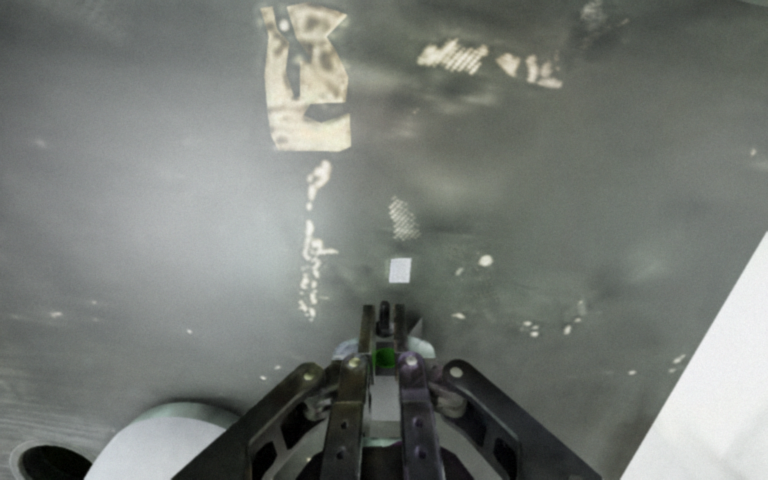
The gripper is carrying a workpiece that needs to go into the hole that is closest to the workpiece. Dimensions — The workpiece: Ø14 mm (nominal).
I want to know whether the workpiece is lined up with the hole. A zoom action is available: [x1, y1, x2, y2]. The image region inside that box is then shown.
[330, 250, 450, 370]
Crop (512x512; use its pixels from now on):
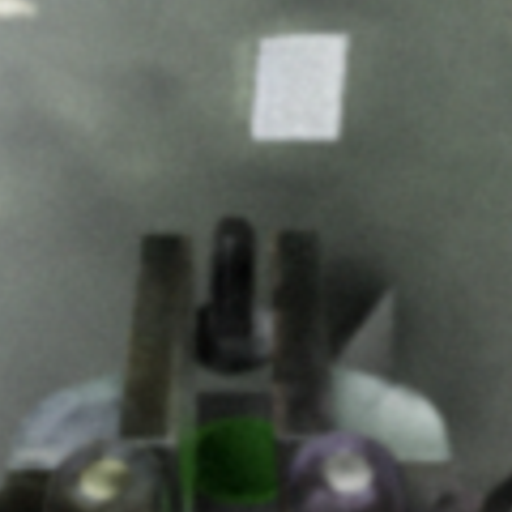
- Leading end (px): (230, 357)
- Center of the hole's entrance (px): (242, 458)
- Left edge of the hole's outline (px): (190, 458)
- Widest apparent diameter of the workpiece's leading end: 81 px
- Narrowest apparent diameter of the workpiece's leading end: 55 px
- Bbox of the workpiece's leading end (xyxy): [189, 330, 270, 385]
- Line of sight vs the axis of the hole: 49.4 degrees
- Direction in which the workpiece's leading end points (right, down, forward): [-0.02, 0.93, 0.37]
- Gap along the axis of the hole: 15 mm
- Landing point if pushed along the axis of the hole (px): (230, 448)
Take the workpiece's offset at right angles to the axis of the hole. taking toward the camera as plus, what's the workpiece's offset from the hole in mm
-2 mm
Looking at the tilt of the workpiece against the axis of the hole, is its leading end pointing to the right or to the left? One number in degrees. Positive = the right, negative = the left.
-1.3
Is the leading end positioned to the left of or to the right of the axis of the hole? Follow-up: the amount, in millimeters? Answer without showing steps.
2 mm left
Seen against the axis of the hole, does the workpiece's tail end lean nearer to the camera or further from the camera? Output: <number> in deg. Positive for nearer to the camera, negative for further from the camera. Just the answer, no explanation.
3.7
